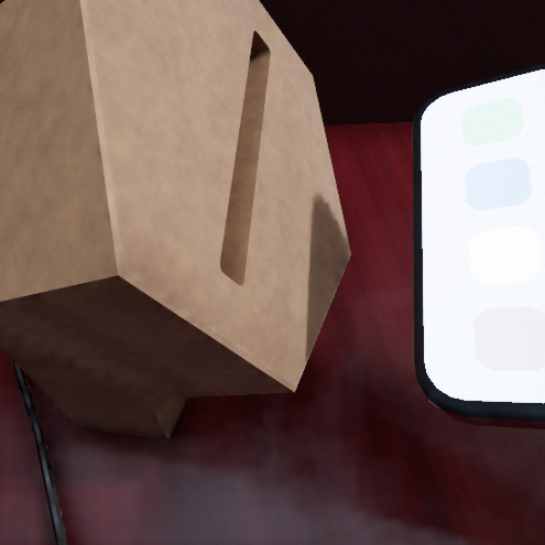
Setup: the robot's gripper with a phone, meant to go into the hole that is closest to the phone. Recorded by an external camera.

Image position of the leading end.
[416, 238]
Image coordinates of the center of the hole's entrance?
[249, 141]
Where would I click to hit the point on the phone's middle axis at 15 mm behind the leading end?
[491, 229]
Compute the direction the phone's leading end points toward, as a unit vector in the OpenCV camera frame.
[-0.79, 0.17, 0.58]
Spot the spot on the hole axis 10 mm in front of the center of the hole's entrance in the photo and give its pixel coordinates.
[284, 129]
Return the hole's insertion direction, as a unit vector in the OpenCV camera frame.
[-0.79, 0.24, 0.56]
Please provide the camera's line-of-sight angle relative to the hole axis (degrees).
63
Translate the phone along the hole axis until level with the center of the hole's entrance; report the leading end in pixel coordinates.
[288, 263]
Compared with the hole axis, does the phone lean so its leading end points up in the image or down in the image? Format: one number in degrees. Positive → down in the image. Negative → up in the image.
-4
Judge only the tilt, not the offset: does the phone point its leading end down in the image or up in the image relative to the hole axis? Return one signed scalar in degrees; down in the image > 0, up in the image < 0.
-4
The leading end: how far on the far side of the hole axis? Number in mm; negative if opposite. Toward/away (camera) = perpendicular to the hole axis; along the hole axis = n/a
3.0
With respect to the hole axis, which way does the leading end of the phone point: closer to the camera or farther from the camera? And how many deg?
1 degree farther
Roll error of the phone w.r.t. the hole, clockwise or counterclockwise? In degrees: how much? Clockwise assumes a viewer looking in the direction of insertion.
2 degrees counterclockwise
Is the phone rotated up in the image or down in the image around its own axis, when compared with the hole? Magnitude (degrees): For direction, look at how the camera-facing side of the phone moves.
2 degrees down
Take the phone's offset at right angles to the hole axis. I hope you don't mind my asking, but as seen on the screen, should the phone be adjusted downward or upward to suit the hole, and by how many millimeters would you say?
Upward, 32.0 mm
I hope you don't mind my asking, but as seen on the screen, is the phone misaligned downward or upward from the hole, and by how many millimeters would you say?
Downward, 32.0 mm
